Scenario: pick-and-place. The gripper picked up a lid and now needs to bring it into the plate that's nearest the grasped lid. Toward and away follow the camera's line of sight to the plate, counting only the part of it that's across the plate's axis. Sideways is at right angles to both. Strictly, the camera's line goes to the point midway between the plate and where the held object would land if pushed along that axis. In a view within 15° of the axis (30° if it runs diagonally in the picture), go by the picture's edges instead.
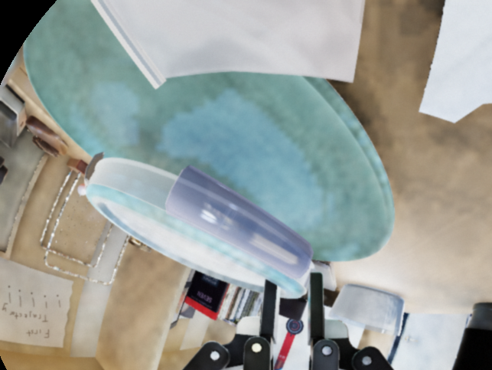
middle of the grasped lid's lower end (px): [198, 230]
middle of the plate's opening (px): [177, 186]
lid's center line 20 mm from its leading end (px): [187, 256]
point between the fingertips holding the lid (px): [294, 279]
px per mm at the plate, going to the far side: 0.3
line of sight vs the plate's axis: 78 deg
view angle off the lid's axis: 77 deg
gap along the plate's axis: 19.8 mm
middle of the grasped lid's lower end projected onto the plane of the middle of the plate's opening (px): [210, 205]
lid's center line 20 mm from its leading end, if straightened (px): [187, 256]
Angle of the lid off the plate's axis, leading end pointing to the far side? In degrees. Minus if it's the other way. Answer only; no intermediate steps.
+8
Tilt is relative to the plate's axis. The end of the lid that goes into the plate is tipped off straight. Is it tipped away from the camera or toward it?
away
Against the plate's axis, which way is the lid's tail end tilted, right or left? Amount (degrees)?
left, 1 deg
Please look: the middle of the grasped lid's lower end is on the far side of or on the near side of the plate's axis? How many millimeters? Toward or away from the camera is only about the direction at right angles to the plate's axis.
Unclear from this view: probably between 3.0 mm to the far side and 16.0 mm to the far side. I'd look again from closer, or from another side.
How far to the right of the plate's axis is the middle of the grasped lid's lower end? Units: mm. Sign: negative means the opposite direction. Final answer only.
+27.7
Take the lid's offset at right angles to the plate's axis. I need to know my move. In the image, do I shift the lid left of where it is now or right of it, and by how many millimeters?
Left of it, 27.7 mm
